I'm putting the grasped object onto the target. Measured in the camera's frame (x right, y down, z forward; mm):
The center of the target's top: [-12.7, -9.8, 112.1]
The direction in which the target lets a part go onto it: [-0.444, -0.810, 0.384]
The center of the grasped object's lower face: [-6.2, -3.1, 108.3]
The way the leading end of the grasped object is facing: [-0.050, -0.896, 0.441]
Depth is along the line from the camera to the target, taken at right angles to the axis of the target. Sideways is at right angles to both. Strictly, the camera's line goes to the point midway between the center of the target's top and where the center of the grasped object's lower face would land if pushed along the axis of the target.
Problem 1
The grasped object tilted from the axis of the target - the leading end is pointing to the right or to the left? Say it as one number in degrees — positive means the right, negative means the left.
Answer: +23.0
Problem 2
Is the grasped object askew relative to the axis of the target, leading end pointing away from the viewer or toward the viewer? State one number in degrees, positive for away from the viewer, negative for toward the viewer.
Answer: +4.7
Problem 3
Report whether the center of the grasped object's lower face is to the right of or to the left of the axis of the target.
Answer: Right
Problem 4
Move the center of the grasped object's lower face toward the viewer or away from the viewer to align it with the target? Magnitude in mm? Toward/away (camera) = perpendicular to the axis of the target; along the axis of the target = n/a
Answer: 0.1 mm away
